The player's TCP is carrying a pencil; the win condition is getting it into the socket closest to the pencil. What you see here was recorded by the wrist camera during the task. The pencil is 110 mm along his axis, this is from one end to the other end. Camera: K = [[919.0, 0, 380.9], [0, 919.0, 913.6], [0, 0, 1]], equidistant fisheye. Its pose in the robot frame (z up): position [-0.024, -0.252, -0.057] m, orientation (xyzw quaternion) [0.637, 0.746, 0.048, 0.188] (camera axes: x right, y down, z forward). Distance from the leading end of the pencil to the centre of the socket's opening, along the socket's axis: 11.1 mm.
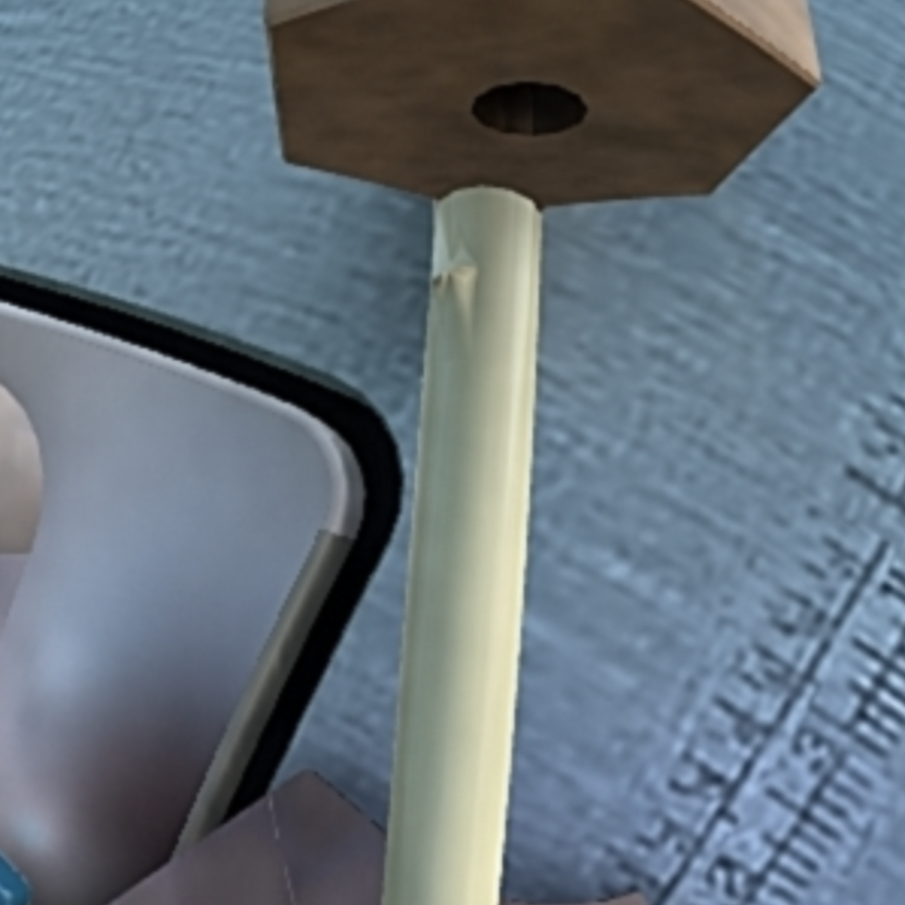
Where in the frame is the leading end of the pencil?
[488, 215]

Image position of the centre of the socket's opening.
[529, 109]

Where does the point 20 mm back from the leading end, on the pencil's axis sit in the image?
[473, 455]

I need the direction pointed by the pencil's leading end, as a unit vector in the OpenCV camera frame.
[0.08, -0.99, -0.15]

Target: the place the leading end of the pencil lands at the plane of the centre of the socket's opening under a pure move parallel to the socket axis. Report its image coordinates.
[483, 96]

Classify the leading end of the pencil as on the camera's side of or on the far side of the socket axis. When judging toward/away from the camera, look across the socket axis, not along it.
camera's side

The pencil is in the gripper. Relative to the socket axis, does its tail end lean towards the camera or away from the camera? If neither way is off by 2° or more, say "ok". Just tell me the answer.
towards

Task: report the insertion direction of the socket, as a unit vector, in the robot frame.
[-0.99, -0.13, 0.00]

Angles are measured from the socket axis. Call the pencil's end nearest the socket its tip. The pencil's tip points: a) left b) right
b

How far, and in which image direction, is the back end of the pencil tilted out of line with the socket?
3.3° to the left

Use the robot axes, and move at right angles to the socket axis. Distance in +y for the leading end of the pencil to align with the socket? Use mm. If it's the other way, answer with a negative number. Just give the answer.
3.2

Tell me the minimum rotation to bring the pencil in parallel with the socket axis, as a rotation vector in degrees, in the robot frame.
[-1, 10, 3]
